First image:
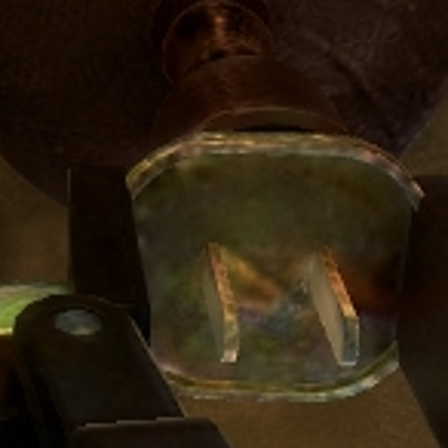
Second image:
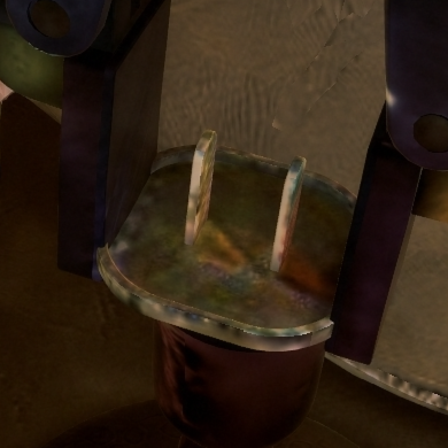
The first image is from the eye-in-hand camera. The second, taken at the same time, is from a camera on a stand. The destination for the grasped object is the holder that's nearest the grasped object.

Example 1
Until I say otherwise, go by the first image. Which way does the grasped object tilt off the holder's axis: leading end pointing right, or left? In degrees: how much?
1° left
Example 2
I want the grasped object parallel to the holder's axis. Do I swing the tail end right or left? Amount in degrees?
1° left
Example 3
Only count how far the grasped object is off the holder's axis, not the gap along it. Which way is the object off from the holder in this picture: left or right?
left
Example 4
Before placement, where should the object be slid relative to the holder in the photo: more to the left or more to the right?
It should be slid more to the right.
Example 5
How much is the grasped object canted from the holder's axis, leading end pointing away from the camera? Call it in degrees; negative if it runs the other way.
-1
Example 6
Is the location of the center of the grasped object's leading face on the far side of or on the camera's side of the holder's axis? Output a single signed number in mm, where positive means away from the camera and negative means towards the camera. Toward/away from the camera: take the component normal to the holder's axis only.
1.6
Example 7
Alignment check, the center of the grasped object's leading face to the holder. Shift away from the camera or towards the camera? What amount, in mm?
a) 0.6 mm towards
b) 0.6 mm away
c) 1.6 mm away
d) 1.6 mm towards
d
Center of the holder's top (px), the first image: (268, 222)
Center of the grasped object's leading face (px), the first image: (262, 262)
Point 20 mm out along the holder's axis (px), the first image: (295, 303)
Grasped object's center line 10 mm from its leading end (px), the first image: (276, 305)
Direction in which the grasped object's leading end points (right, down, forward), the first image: [0.07, -0.34, 0.94]
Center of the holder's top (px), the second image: (247, 274)
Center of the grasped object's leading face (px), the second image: (236, 250)
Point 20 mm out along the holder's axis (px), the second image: (260, 172)
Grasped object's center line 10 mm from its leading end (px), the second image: (244, 199)
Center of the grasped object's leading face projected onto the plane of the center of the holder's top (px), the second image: (233, 282)
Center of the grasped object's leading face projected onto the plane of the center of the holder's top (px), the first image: (255, 237)
